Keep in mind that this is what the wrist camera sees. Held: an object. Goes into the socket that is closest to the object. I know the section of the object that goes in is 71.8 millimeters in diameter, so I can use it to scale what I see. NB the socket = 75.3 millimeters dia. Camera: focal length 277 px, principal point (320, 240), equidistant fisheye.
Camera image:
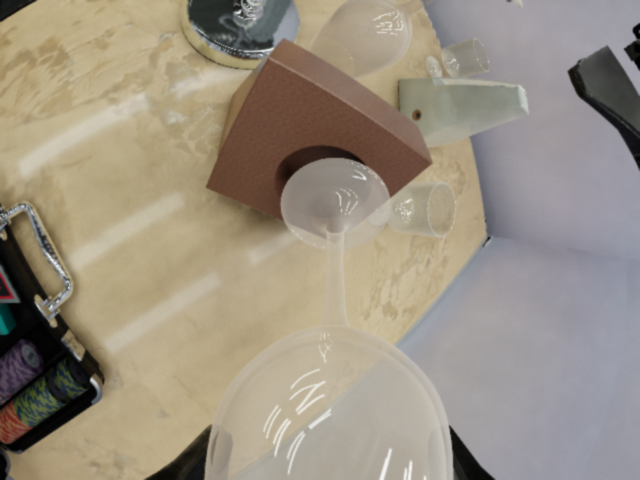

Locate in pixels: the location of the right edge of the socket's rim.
(371, 188)

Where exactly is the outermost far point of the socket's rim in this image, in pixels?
(322, 218)

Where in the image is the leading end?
(335, 207)

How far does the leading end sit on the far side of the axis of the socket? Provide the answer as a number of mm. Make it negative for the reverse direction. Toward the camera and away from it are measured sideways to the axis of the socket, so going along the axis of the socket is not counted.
-11

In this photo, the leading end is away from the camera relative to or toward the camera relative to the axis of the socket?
Toward

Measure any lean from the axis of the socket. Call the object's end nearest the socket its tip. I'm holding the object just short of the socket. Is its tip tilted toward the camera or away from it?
Away from the camera.

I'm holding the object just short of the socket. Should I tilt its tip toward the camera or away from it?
Toward the camera.

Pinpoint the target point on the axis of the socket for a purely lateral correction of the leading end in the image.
(320, 217)

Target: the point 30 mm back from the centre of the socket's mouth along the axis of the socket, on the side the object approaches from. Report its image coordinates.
(321, 215)

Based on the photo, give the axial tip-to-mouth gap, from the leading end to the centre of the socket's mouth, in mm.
32 mm

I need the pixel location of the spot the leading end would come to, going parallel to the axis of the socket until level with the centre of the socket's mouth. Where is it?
(336, 175)

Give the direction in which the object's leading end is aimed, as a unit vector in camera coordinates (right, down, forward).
[0.05, -0.63, 0.77]

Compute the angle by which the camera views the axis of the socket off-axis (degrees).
43°

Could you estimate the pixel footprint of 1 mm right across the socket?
1.3

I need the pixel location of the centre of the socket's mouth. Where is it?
(323, 186)
